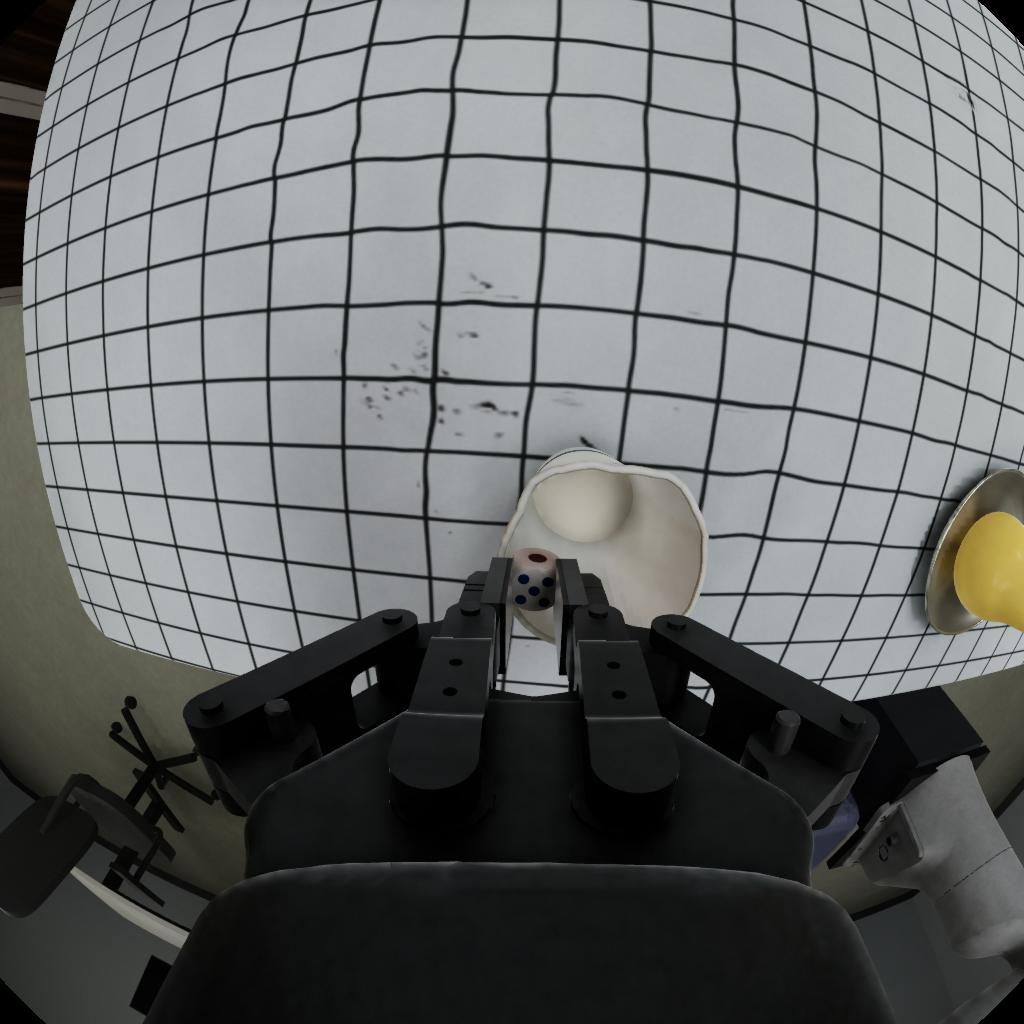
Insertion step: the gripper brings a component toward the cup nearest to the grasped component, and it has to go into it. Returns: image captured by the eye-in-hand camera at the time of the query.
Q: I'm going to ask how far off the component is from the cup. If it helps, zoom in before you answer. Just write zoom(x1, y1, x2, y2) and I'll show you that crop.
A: zoom(190, 340, 740, 890)
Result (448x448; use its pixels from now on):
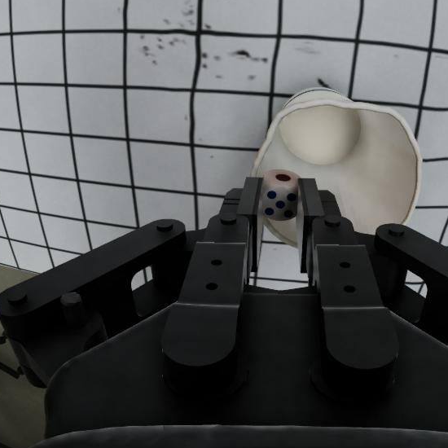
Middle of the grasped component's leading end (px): [280, 185]
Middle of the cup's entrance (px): [341, 182]
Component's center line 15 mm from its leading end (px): [280, 203]
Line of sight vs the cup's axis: 30°
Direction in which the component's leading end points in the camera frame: [0.05, -0.37, 0.93]
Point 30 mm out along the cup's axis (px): [352, 221]
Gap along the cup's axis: 1 mm
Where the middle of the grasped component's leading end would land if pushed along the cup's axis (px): [280, 184]
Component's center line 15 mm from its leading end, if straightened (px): [280, 203]

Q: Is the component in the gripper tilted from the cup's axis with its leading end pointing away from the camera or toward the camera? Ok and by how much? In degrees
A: Away, 1°

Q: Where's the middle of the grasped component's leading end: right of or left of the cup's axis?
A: Left

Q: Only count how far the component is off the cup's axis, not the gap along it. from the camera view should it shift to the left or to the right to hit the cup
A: to the right
